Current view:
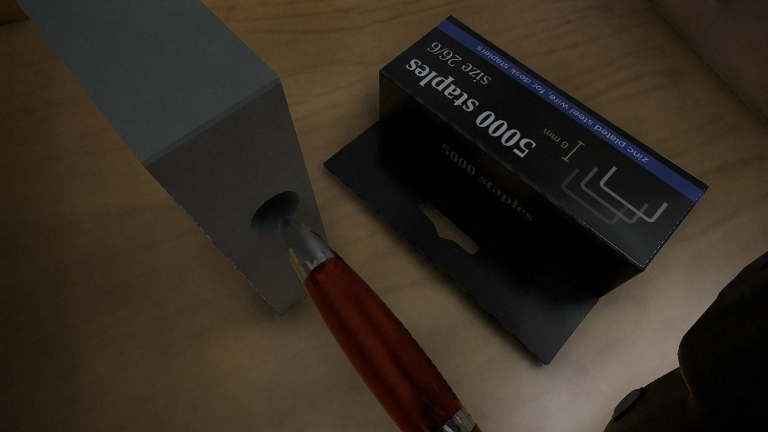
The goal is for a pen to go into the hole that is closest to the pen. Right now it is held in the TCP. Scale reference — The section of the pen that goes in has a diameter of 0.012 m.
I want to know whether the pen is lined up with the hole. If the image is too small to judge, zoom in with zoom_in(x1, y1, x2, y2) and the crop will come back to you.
zoom_in(220, 120, 480, 380)
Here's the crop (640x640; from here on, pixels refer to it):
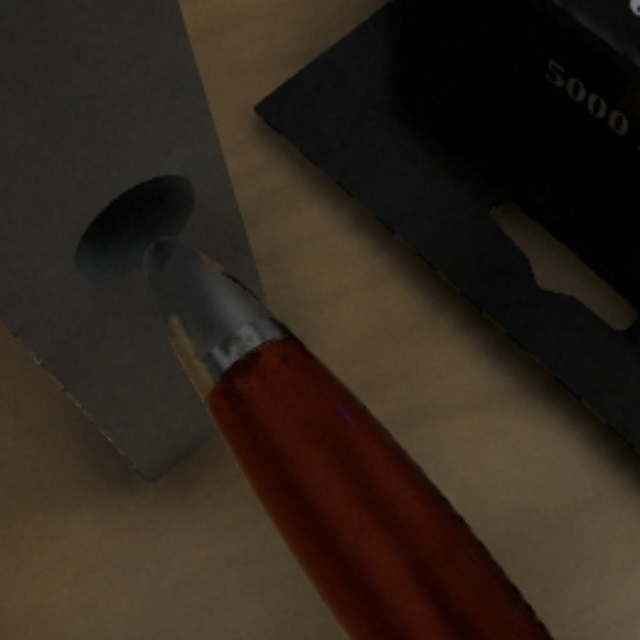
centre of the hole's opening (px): (137, 229)
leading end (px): (159, 248)
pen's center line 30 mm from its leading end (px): (357, 510)
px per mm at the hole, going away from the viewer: 5.3
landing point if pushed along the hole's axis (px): (141, 228)
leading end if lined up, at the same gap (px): (154, 249)

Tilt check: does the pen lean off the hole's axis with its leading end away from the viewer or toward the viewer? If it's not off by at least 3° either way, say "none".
none

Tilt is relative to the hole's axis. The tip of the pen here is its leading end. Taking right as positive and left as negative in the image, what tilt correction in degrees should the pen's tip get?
-4°

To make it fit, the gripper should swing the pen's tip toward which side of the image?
Left
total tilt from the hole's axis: 4°
